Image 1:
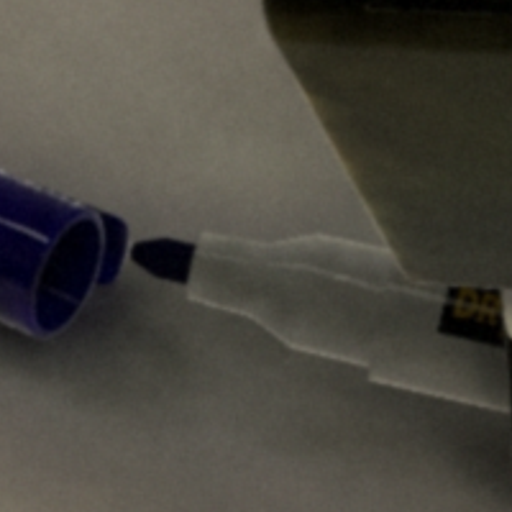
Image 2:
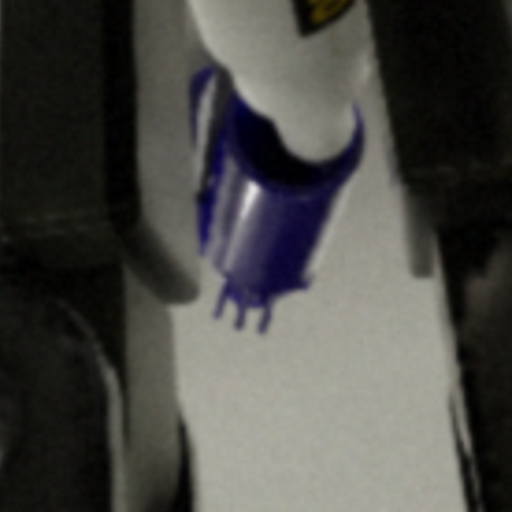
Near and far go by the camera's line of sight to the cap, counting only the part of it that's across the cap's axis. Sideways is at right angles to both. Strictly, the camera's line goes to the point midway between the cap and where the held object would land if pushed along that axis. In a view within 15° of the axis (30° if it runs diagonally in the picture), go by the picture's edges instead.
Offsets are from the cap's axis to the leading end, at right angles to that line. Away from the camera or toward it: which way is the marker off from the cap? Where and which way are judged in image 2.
toward
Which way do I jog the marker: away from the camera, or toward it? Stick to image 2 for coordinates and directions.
away
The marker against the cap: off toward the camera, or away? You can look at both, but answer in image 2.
toward the camera
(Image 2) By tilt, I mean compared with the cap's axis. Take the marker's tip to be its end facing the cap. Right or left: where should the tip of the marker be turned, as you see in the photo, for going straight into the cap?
left
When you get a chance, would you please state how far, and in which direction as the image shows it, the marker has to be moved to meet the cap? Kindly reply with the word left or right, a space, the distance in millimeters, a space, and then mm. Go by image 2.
left 4.0 mm
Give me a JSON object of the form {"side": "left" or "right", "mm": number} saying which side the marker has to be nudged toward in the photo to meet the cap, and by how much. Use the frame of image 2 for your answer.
{"side": "left", "mm": 4.0}
